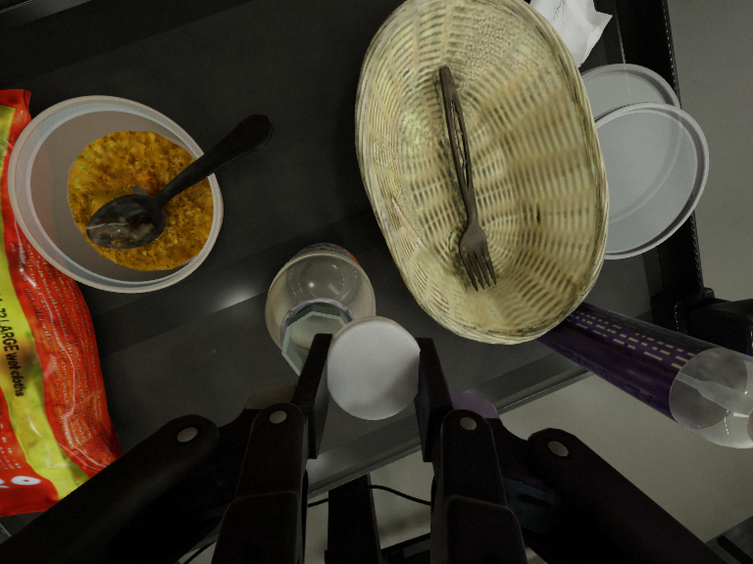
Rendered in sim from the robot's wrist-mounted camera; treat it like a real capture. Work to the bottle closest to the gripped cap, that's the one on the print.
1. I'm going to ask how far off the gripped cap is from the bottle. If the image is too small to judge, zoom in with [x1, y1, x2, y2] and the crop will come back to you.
[200, 260, 490, 550]
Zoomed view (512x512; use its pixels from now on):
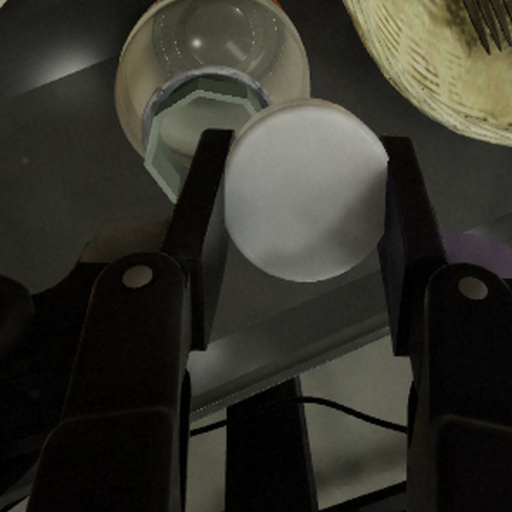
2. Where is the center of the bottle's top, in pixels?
(209, 151)
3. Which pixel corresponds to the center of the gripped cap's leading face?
(304, 177)
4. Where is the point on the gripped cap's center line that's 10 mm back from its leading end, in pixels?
(307, 188)
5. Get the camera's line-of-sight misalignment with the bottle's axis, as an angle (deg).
22.6°
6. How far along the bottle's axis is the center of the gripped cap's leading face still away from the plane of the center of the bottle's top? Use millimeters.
6.9 mm
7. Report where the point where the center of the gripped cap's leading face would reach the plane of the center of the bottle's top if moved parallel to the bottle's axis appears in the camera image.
(300, 163)
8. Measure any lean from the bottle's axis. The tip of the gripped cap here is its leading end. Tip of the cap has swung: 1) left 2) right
2
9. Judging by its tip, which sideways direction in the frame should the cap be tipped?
Left
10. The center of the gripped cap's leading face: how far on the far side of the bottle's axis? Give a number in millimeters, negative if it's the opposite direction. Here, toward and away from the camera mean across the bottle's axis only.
5.1
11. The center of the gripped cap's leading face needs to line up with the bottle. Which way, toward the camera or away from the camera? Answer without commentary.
Toward
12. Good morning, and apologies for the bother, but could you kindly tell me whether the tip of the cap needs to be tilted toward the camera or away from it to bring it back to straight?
Toward
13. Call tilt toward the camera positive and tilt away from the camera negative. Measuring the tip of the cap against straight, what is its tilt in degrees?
-13.3°
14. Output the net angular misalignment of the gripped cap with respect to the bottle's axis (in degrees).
13.5°
